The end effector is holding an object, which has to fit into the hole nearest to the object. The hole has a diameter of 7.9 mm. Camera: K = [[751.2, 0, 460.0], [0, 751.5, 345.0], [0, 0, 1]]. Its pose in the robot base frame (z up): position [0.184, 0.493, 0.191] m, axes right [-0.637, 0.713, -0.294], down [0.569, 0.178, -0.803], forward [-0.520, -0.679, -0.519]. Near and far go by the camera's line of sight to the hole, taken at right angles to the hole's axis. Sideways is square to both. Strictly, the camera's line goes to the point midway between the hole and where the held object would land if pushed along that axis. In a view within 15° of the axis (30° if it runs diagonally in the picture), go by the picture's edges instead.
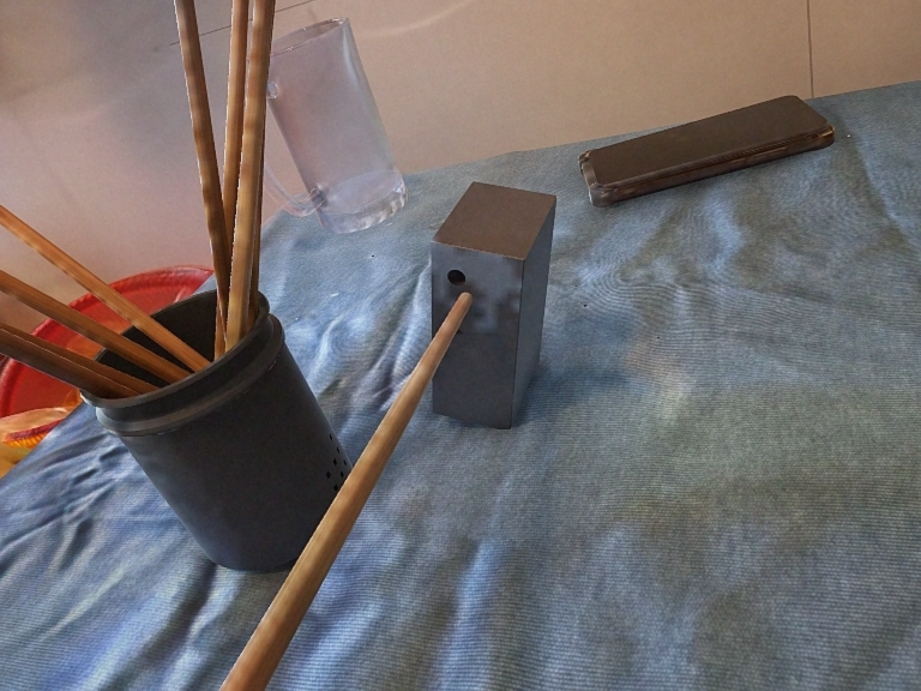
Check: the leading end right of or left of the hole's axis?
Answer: right
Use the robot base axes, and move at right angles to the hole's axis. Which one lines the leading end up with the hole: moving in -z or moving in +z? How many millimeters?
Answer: 8.4 mm +z
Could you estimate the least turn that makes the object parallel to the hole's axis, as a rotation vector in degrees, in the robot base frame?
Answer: [-3, 8, -8]
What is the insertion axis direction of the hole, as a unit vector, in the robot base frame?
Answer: [-0.93, -0.38, 0.00]
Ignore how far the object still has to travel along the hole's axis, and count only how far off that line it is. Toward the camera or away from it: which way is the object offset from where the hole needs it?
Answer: Away
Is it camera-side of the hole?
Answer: No.
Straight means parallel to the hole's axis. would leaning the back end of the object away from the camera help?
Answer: yes
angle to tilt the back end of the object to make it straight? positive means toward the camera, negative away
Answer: -12°
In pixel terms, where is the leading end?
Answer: (466, 297)
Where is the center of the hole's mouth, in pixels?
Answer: (456, 277)
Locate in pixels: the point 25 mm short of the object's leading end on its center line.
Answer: (452, 322)
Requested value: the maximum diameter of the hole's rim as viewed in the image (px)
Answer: 19
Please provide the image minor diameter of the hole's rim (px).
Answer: 15
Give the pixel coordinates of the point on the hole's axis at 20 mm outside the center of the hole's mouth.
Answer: (440, 304)
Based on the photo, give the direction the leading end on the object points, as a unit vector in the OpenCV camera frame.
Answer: [0.23, -0.45, 0.86]
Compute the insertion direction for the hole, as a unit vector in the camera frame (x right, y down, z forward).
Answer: [0.32, -0.59, 0.74]
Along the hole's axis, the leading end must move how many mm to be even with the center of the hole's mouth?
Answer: 2.6 mm
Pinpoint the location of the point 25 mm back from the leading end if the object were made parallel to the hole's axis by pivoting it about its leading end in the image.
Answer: (446, 332)
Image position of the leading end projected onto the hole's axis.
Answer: (454, 280)
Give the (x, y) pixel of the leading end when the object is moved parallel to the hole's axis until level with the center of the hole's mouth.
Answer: (468, 294)
